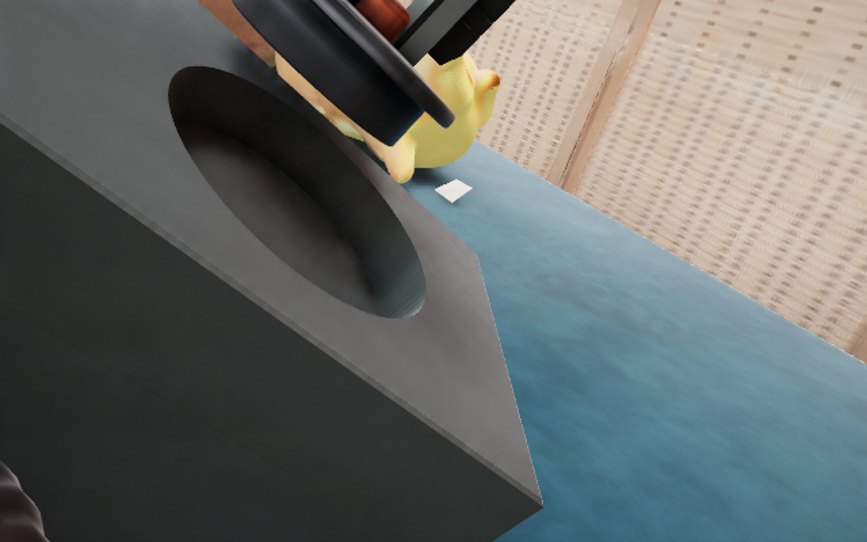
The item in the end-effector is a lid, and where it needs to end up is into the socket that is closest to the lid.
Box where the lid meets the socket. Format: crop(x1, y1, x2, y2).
crop(90, 0, 630, 540)
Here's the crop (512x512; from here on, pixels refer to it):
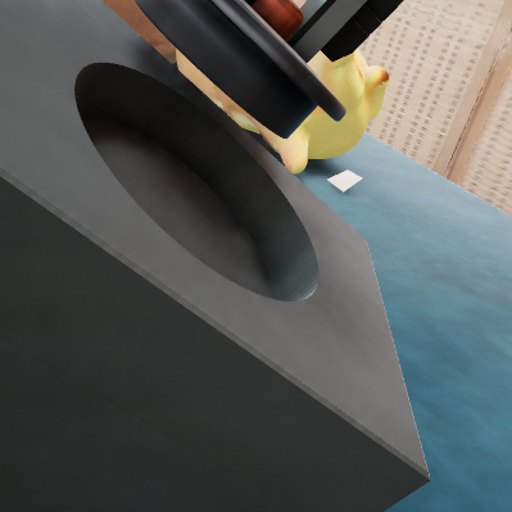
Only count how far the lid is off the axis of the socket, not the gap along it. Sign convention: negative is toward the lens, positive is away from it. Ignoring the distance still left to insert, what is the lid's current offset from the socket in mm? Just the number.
31
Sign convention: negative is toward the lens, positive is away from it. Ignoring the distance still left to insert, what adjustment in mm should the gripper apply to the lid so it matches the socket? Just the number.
-31
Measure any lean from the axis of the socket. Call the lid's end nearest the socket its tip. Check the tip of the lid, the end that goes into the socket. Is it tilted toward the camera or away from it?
Toward the camera
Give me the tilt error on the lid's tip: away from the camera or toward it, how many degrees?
Toward the camera, 9°
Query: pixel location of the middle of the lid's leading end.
x=214, y=71
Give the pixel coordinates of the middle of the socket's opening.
x=212, y=178
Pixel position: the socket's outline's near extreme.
x=171, y=237
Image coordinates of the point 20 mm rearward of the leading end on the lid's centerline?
x=268, y=9
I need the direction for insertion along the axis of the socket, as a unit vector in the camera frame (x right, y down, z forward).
[-0.72, 0.62, 0.31]
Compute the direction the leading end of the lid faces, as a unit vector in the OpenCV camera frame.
[-0.69, 0.70, 0.18]
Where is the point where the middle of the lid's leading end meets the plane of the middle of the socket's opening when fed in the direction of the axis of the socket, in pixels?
x=190, y=97
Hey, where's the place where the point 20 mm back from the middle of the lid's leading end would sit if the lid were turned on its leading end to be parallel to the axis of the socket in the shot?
x=270, y=11
